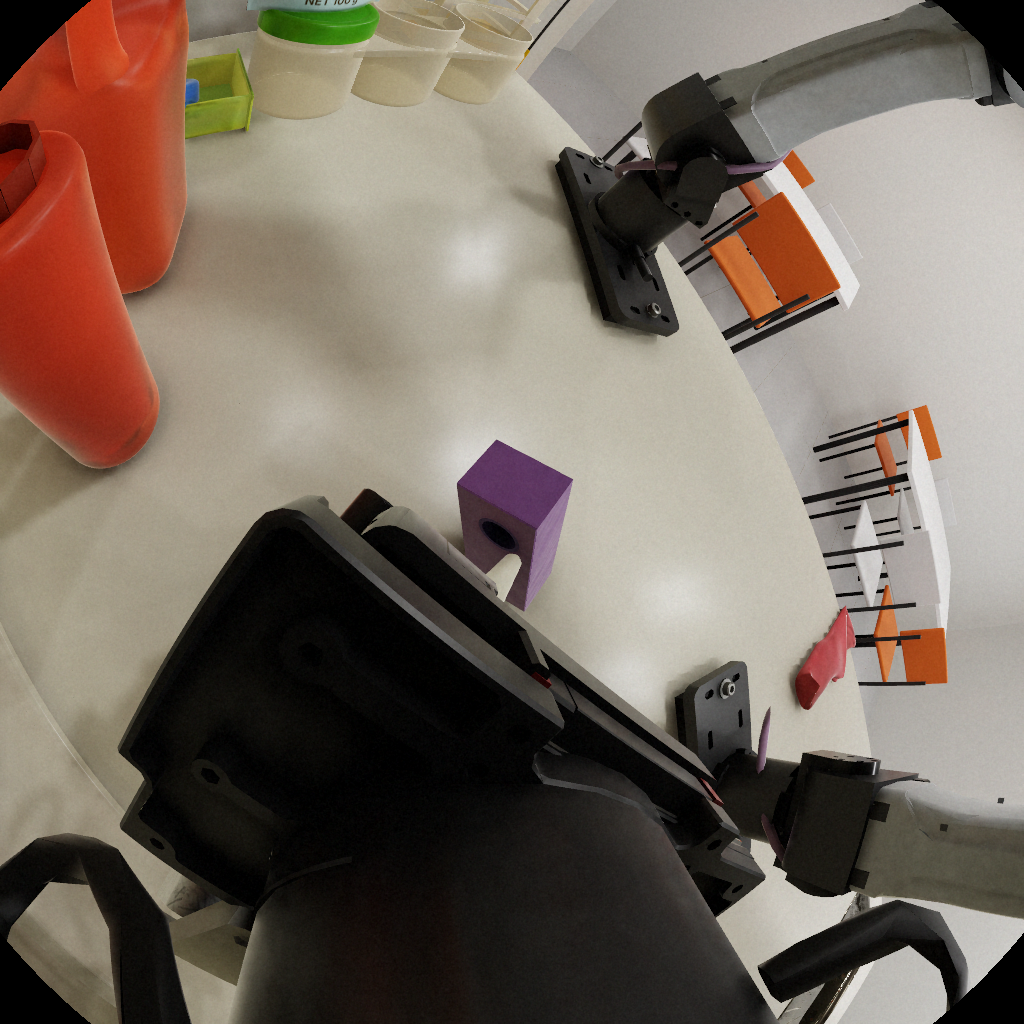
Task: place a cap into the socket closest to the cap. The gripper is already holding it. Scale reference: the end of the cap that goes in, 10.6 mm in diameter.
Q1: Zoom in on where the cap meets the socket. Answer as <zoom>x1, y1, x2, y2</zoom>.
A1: <zoom>460, 500, 620, 660</zoom>
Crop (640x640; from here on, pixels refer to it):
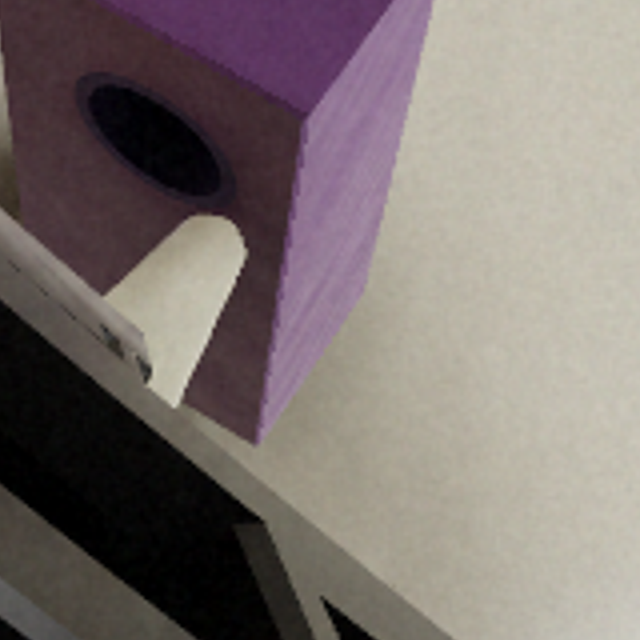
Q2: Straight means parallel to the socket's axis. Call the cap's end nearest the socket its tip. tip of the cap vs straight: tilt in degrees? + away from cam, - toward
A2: +16°
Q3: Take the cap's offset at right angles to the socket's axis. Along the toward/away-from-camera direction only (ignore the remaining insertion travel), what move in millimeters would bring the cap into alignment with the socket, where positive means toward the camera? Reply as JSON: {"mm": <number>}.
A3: {"mm": -4}
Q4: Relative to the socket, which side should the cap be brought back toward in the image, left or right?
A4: Left
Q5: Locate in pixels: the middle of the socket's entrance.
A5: (154, 141)
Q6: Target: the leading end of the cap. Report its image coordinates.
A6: (223, 228)
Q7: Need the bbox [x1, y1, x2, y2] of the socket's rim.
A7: [88, 85, 221, 196]
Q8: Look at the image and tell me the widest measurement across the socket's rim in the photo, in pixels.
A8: 160 px
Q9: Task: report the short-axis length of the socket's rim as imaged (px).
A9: 65 px
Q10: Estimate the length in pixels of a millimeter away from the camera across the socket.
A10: 4.3
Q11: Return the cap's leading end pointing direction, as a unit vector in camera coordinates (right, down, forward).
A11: [0.45, -0.56, 0.69]
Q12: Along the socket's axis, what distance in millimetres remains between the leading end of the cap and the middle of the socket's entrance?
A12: 4 mm
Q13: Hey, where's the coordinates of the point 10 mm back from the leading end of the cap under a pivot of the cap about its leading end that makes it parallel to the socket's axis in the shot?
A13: (162, 311)
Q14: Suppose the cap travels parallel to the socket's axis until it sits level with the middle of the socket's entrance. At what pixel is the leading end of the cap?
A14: (249, 193)
